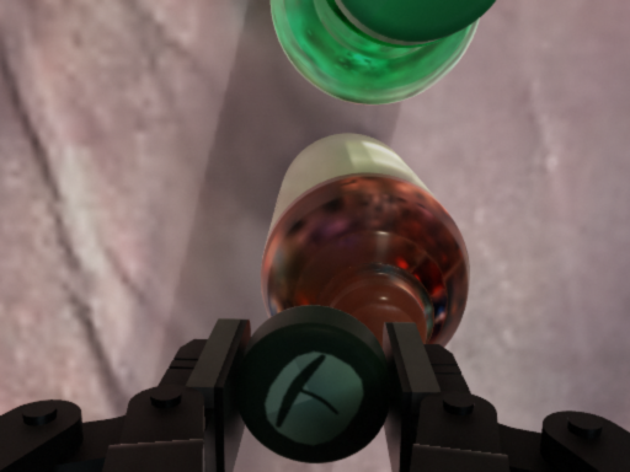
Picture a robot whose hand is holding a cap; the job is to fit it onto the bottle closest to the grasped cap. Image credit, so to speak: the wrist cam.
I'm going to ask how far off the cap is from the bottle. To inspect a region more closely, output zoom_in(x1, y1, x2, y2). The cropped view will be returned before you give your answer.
zoom_in(150, 112, 510, 472)
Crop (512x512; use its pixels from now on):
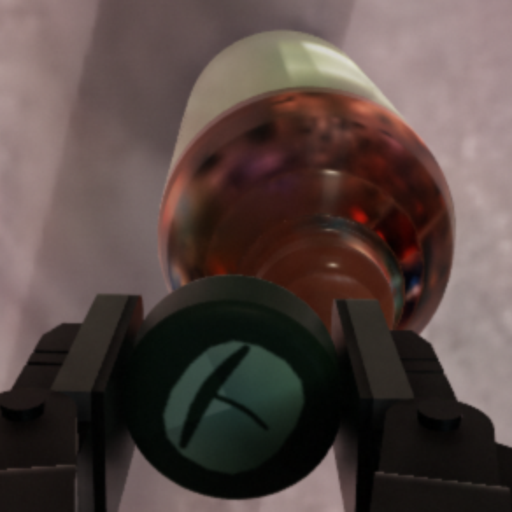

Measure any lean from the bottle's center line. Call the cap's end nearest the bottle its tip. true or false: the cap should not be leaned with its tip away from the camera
true

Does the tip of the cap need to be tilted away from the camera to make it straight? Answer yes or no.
no

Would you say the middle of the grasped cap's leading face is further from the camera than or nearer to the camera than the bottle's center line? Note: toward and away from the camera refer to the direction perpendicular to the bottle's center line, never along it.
nearer

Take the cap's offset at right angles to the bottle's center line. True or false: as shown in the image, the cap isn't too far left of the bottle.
False

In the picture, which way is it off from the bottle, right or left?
left

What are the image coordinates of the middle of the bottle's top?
[324, 327]

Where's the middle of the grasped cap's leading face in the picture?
[236, 364]

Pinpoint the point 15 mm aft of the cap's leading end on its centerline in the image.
[234, 408]

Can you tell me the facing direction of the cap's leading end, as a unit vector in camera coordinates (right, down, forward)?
[0.01, -0.20, 0.98]

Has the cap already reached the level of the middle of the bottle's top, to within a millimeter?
no

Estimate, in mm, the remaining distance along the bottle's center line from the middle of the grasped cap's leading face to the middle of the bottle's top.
22.9 mm

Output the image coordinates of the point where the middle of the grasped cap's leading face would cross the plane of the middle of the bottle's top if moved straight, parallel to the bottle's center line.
[237, 305]

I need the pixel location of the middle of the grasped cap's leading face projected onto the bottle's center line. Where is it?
[336, 389]
